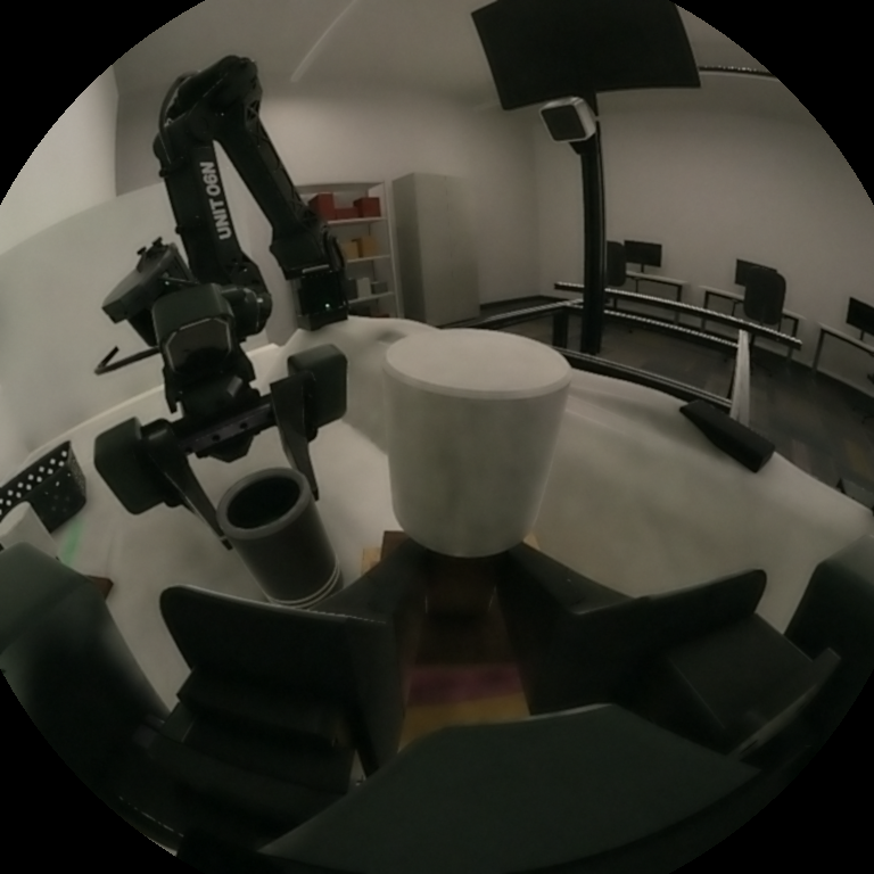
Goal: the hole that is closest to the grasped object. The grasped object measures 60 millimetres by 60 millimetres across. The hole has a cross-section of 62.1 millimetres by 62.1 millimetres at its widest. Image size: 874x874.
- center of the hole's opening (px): x=454, y=620
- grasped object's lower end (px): x=455, y=599
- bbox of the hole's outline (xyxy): [382, 556, 542, 692]
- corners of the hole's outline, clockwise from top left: x=383, y=571, x=508, y=556, x=542, y=671, x=382, y=692
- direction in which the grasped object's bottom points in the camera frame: [-0.02, 0.84, 0.54]
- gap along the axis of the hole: 18.3 mm
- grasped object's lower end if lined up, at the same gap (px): x=452, y=598
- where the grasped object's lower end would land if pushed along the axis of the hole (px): x=456, y=621
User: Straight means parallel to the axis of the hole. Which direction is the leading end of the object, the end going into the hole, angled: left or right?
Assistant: left
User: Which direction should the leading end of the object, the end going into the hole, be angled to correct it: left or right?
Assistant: right
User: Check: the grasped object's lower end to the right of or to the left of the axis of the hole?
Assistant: right
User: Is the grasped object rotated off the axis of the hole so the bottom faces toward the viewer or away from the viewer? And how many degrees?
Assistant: 2° away
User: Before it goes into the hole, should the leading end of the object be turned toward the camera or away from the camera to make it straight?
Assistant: toward
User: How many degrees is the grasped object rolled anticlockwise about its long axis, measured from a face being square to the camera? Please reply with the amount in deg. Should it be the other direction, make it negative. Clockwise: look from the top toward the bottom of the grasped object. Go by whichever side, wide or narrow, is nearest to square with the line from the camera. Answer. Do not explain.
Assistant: 8
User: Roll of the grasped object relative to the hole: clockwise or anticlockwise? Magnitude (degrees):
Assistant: 5° clockwise
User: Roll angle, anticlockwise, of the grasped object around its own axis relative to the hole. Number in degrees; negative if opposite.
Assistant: -5
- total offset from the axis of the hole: 1.1 mm
